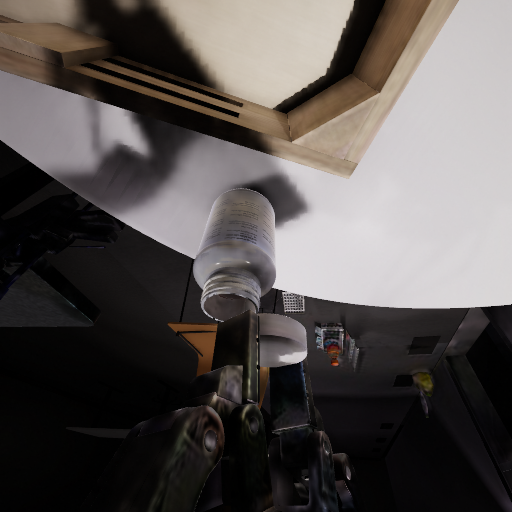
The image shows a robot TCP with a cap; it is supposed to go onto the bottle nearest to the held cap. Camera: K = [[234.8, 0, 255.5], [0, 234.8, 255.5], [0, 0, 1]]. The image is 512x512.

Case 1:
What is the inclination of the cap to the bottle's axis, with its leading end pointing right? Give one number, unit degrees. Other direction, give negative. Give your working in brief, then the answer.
Leading end at (267, 332)
10 mm back along its center line: (267, 351)
If it were straight, that would be at (267, 351)
The difference has a component of 0.3 px left
At about 1.99 px/mm, that's 0.3 / 1.99 = 0.2 mm
Its back end leans asin(0.2 / 10) = 1° that way, so its leading end points right
=> 1
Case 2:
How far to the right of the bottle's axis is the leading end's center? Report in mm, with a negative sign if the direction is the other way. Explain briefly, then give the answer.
Leading end at (267, 332), bottle at (229, 309)
Gap along the axis ≈ 16.2 mm
Pushed straight on, it lands at (268, 306)
Its miss has a component of 38.1 px right
Scale that way ≈ 1.7 px/mm
Offset = 38.1 / 1.7 = 22.4 mm
=> 22.4
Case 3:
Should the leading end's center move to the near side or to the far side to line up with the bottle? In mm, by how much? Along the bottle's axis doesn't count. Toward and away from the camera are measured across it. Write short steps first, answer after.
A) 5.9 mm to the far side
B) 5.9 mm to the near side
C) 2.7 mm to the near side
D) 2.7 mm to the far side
Leading end at (267, 332), bottle at (229, 309)
Gap along the axis ≈ 16.2 mm
Pushed straight on, it lands at (268, 306)
Its miss has a component of 5.4 px to the near side
Scale that way ≈ 0.92 px/mm
Offset = 5.4 / 0.92 = 5.9 mm
=> A
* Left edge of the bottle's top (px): (200, 306)
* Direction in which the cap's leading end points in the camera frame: [0.06, -0.71, 0.70]
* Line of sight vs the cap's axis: 64 deg
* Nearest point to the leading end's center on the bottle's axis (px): (226, 334)
